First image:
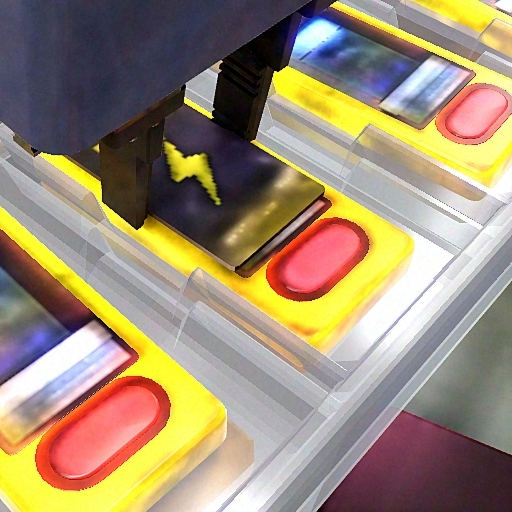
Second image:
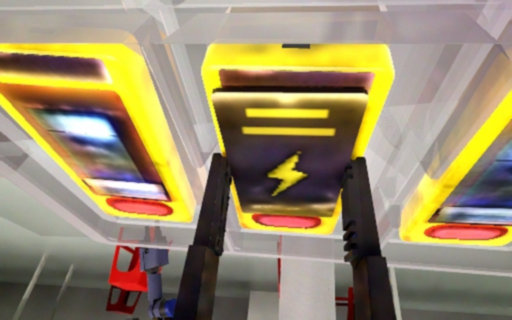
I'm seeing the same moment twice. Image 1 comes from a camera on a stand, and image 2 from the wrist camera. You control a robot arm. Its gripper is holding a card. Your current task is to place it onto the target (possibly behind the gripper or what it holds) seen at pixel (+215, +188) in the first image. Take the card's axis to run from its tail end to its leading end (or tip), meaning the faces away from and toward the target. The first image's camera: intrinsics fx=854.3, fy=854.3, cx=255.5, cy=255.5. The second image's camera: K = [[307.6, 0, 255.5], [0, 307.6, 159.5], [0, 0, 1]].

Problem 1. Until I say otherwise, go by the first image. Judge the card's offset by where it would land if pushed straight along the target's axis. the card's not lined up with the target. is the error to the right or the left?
to the left
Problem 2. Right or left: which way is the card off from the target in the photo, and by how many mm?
Left, 11 mm
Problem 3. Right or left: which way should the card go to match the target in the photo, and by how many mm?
Right, 11 mm
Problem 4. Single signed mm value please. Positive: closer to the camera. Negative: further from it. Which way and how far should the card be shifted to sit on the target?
9
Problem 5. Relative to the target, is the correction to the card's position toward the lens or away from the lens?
Toward the lens
